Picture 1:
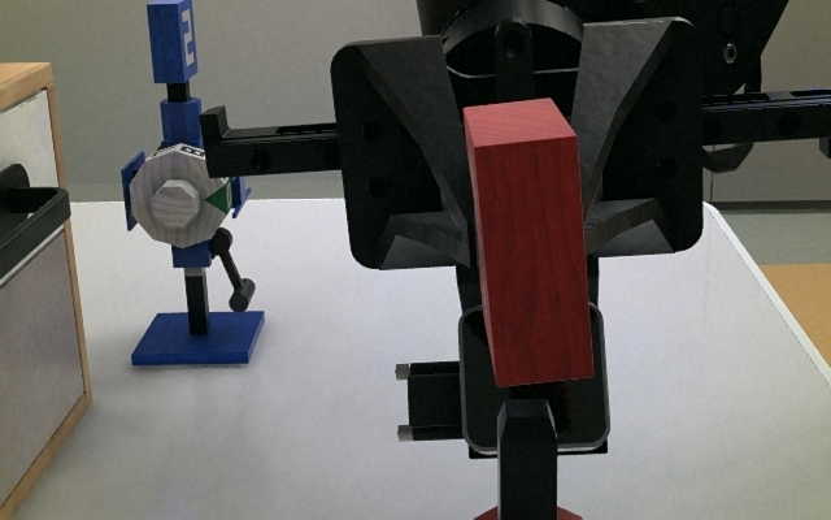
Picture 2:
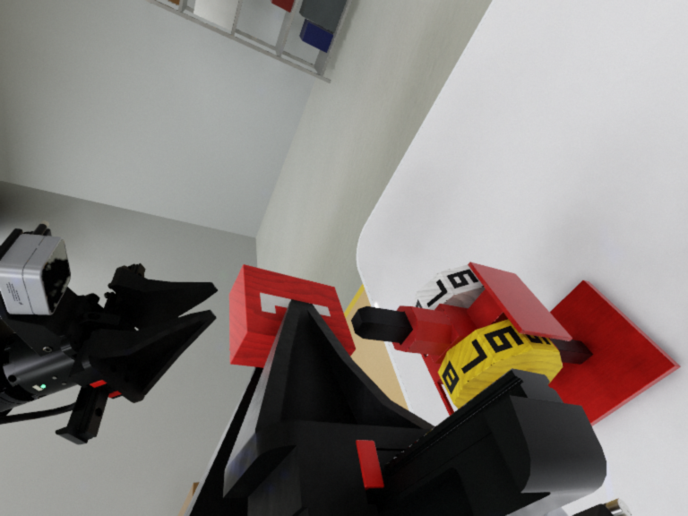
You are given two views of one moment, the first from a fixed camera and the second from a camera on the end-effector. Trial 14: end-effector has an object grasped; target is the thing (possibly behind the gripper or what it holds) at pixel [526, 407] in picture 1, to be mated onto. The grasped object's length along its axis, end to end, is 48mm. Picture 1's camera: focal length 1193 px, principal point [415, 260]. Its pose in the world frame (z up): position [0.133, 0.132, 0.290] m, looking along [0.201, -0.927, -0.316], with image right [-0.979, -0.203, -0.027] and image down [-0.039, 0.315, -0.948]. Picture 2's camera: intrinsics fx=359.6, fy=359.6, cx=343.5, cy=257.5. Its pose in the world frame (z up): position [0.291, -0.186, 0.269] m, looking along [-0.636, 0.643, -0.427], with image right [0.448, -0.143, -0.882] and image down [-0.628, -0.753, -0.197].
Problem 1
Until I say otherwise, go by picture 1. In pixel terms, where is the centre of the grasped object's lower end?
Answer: [534, 344]

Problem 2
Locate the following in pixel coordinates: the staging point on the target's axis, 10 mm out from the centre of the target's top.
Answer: [526, 363]

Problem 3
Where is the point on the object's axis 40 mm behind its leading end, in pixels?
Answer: [518, 159]

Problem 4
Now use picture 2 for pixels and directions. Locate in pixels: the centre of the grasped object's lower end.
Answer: [335, 328]

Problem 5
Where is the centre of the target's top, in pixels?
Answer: [356, 320]

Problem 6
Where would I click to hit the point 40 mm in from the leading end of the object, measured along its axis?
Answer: [255, 313]

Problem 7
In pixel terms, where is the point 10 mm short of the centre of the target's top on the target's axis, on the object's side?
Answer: [338, 318]

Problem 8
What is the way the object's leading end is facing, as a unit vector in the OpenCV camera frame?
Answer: [0.84, 0.25, 0.48]

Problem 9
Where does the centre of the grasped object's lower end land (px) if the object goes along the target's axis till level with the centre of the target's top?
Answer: [357, 331]

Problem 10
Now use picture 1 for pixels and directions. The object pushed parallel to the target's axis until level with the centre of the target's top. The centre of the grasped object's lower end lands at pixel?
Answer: [534, 397]

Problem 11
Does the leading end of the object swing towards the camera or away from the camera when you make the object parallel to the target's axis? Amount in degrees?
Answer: 0°

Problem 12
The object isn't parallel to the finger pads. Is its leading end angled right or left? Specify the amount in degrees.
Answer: Right, 1°

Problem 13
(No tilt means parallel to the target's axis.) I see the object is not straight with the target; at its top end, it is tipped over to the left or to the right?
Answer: It is tipped to the left.

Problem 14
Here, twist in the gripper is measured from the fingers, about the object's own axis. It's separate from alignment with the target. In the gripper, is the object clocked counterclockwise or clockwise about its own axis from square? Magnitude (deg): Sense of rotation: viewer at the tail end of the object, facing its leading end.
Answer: Counterclockwise, 5°

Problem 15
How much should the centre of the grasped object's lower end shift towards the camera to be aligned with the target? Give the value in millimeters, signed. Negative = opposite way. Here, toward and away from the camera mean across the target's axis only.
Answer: 5

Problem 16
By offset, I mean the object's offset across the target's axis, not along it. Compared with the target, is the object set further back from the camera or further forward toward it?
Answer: Further back

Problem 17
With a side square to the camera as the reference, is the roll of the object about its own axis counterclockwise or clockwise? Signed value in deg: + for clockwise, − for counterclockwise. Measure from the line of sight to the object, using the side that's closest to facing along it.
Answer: -4

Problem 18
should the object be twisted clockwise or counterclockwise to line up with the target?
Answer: clockwise

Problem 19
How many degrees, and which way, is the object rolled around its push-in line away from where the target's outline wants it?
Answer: 7° counterclockwise.
